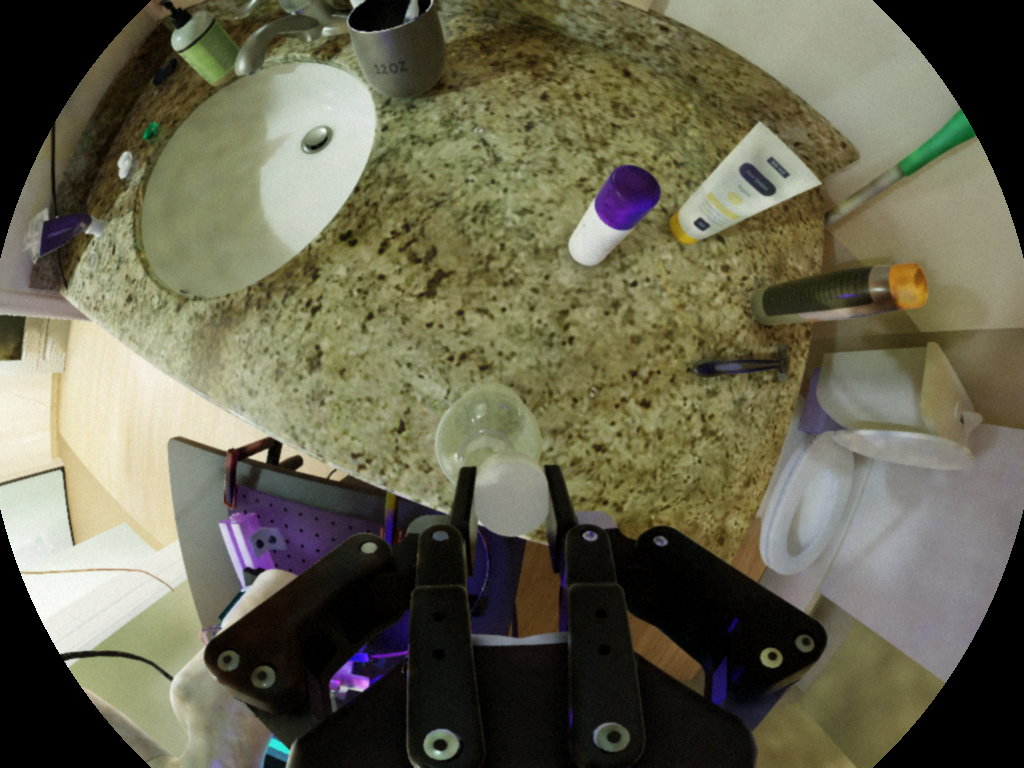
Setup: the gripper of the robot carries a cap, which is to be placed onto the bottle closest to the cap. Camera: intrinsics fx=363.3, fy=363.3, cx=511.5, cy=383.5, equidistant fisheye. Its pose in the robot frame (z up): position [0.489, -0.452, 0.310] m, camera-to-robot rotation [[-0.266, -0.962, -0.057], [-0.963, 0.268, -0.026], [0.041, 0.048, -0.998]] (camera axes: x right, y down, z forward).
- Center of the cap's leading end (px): (510, 485)
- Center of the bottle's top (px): (486, 467)
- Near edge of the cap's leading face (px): (510, 450)
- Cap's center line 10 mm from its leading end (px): (511, 494)
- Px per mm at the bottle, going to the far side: 2.2
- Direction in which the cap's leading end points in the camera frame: [-0.05, -0.02, 1.00]
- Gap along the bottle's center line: 17.9 mm
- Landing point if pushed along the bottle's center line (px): (508, 472)

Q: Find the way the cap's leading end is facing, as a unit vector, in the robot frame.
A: [-0.03, 0.01, -1.00]

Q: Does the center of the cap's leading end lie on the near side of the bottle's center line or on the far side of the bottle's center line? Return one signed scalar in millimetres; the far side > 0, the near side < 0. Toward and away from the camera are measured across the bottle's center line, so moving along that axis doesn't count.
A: +2.4

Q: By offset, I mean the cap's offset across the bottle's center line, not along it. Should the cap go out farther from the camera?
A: No

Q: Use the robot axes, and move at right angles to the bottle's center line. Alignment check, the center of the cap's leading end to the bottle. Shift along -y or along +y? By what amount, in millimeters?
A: 8.6 mm +y

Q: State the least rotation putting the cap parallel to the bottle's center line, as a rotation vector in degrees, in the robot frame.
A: [-1, -2, 0]

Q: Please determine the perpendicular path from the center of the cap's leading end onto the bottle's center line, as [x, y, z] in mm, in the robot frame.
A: [4.8, 8.6, 0.0]

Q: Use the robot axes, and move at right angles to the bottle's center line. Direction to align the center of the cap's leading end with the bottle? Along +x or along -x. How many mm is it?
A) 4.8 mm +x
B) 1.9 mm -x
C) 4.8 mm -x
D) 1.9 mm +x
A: A
